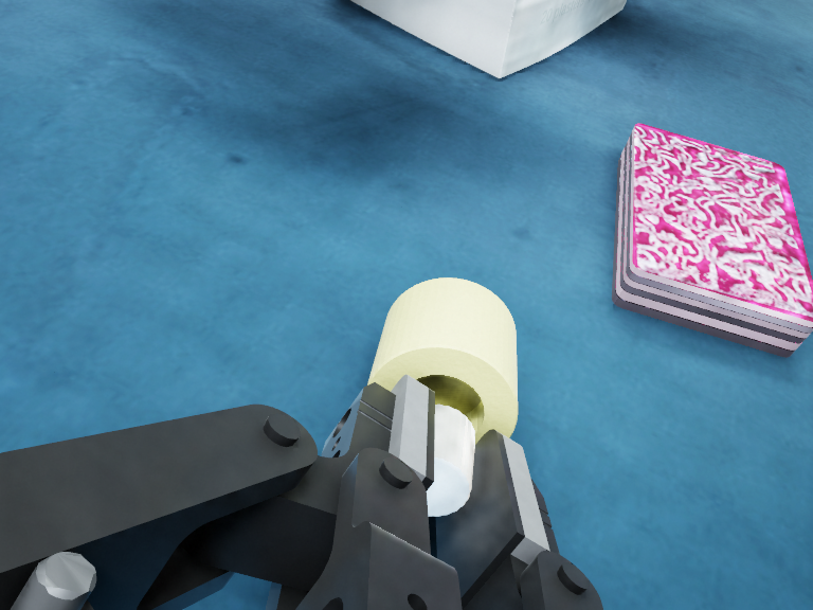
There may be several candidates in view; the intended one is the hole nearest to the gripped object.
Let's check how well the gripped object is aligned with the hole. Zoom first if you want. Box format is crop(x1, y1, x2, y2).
crop(340, 340, 520, 520)
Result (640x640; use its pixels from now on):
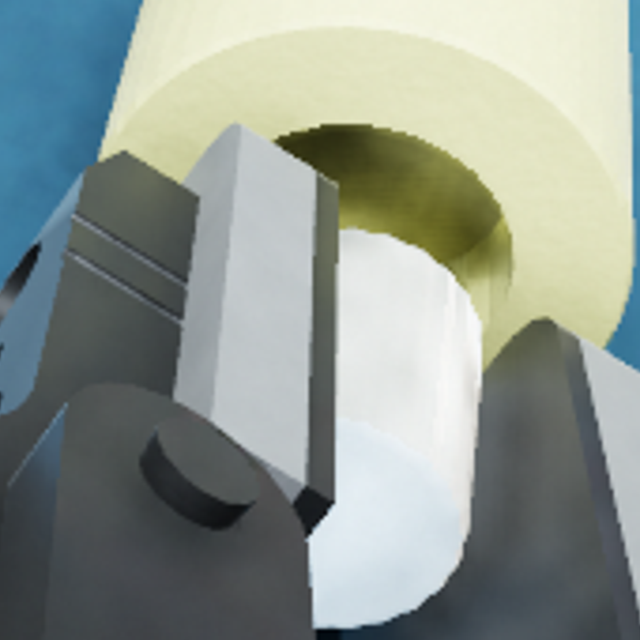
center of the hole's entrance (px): (356, 254)
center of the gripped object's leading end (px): (348, 333)
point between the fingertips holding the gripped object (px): (340, 428)
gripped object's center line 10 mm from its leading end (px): (331, 447)
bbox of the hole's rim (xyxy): [200, 124, 514, 376]
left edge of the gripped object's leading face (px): (216, 314)
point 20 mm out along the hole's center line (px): (326, 483)
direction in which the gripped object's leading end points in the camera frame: [0.13, -0.48, 0.87]
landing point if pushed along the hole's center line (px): (354, 289)
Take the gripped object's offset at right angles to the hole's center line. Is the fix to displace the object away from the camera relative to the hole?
No
